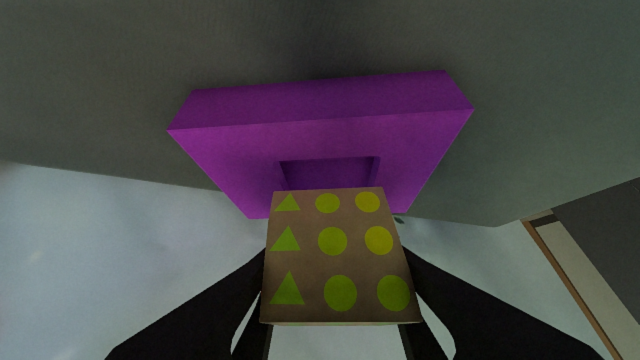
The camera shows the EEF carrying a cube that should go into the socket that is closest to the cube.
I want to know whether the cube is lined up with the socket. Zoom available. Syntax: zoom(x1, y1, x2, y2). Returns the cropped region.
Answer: zoom(120, 80, 400, 360)
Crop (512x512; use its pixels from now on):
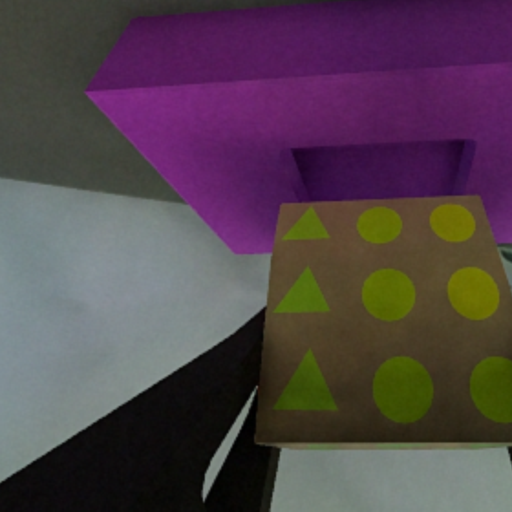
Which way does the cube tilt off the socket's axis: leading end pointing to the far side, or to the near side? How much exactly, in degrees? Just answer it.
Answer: 3° to the far side
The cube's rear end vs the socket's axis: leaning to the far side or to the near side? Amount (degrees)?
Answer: 3° to the near side
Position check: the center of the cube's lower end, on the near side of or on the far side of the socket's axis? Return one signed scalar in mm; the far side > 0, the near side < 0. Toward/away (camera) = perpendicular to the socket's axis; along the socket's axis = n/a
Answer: -0.1
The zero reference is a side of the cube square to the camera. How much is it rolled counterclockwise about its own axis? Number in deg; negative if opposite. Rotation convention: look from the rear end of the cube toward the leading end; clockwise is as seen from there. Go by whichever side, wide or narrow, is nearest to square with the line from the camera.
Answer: 1
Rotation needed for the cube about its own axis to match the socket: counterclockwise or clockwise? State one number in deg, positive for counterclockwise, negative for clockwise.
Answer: 0
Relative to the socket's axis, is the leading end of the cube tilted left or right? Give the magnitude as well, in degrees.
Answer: 0°
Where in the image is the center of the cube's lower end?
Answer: [382, 245]
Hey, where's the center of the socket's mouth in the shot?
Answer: [380, 198]
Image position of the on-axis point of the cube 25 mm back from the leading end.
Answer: [385, 320]
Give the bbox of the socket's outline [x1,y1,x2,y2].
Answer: [275, 137, 479, 238]
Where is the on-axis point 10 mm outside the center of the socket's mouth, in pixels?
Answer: [381, 221]
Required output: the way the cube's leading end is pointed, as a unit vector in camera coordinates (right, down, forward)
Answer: [0.00, -0.79, 0.61]
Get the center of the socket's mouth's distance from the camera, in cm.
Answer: 13.4 cm
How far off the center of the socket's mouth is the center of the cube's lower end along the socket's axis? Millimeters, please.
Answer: 19.7 mm
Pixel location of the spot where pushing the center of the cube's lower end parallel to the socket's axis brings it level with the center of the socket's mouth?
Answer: [380, 197]
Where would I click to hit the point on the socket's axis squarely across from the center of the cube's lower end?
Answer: [382, 246]
